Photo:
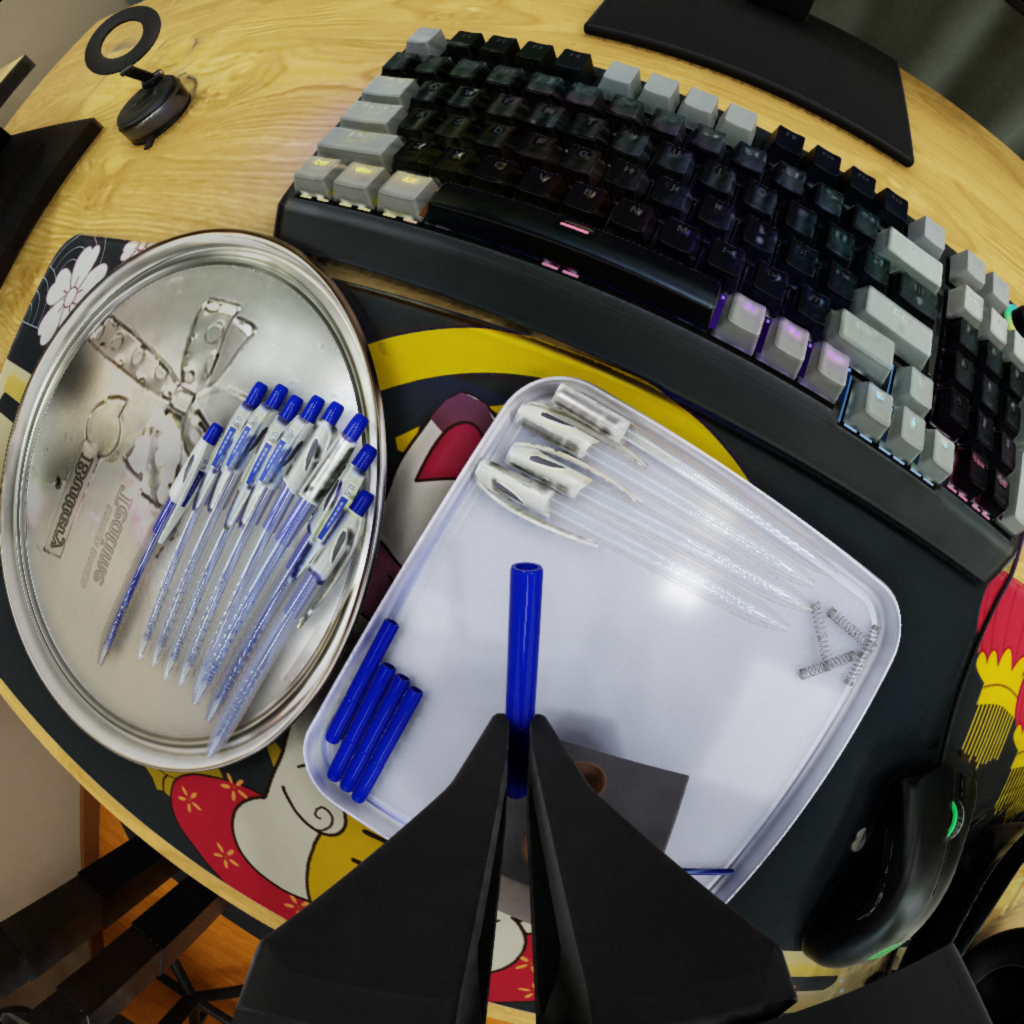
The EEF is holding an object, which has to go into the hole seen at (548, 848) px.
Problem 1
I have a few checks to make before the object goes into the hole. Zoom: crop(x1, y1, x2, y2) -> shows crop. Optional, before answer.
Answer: crop(370, 680, 630, 940)
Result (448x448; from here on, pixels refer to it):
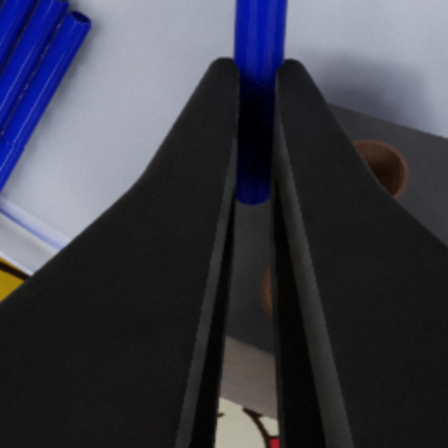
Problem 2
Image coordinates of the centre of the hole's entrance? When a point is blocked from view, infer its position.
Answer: [307, 290]
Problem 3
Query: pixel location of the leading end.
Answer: [251, 195]
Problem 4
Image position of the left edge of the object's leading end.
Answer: [229, 195]
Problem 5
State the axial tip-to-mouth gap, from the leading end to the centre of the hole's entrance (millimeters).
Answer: 19.0 mm
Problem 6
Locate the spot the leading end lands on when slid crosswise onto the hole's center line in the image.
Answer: [302, 237]
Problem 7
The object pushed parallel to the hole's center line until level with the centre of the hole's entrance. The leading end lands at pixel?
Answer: [261, 251]
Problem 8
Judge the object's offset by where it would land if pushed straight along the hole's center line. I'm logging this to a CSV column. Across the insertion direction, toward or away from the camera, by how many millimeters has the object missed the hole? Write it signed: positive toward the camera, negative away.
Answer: -7.6
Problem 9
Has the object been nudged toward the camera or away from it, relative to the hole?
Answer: Away from it
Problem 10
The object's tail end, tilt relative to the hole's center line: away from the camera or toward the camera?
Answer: Away
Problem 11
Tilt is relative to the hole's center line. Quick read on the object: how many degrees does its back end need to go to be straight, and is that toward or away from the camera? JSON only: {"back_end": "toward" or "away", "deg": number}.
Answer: {"back_end": "toward", "deg": 17}
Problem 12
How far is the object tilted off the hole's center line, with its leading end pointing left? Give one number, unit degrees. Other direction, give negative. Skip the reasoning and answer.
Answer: 8
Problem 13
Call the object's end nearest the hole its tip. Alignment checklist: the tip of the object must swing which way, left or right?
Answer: right
